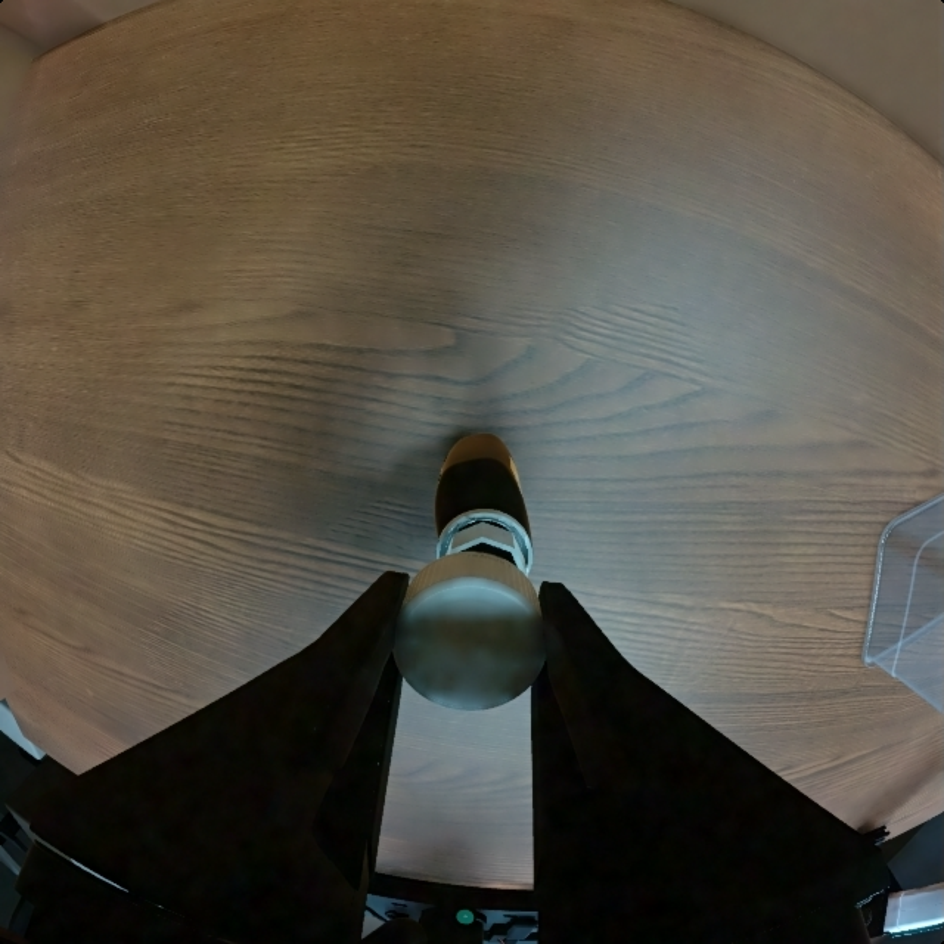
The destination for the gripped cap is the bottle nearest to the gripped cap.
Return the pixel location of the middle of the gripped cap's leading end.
[471, 616]

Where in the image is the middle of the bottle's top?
[483, 577]

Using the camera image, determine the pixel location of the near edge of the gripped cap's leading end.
[473, 550]

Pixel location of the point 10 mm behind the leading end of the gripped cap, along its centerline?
[469, 637]

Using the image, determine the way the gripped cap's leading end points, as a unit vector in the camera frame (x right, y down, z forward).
[0.02, -0.11, 0.99]

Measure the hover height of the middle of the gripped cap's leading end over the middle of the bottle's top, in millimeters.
30

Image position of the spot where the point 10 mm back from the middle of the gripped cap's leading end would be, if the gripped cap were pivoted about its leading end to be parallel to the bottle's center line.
[469, 642]

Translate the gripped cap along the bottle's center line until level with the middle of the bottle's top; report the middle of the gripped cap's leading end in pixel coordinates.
[474, 560]

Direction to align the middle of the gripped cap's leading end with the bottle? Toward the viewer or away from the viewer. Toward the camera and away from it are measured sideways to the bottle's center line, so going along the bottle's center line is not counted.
Away

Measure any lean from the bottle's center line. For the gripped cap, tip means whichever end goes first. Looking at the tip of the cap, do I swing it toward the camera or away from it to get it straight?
Toward

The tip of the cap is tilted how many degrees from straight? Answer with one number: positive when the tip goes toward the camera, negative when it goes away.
-6.5°

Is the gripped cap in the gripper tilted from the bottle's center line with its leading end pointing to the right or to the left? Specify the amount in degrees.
0.4 degrees left
